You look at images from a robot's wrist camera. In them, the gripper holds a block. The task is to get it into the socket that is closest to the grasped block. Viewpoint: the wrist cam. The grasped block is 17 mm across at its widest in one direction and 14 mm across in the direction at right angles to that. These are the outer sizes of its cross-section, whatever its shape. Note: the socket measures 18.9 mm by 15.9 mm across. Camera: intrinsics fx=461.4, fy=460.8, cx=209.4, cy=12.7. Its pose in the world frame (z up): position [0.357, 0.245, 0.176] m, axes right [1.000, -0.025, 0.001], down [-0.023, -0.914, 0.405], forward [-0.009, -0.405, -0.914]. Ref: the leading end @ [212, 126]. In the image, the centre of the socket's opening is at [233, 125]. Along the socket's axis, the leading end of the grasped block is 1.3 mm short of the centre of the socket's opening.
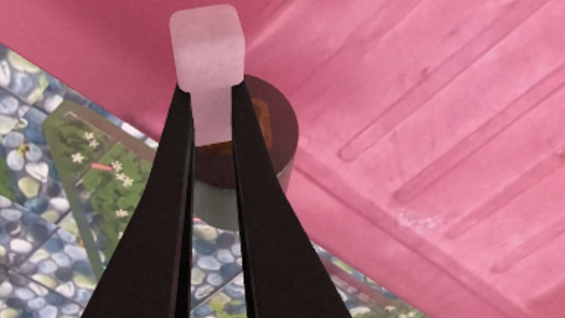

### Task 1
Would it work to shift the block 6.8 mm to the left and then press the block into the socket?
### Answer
Not yet. That move goes the wrong way. Twist the block 9° clockwise, as seen from its tail end. Shift the block 6.8 mm to the right. Then slide it straight in.
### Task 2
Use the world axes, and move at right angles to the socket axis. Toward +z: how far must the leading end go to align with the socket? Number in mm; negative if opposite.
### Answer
-0.5
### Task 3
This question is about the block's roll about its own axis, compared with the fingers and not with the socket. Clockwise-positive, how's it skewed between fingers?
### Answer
-9°
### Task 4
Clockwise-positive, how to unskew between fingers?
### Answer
+9°
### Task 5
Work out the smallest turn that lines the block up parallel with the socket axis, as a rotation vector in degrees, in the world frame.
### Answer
[0, 0, 0]
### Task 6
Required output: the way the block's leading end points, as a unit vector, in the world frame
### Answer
[0.01, -0.91, -0.41]
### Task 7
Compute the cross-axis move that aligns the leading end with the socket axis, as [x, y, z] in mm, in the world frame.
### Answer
[6.8, 0.3, -0.5]
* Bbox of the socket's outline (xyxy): [203, 103, 265, 150]
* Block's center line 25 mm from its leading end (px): [209, 82]
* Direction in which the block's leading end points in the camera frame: [0.03, 0.67, 0.74]
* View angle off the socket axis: 28°
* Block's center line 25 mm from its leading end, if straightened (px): [209, 81]
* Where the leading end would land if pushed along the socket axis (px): [212, 128]
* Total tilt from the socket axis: 0°
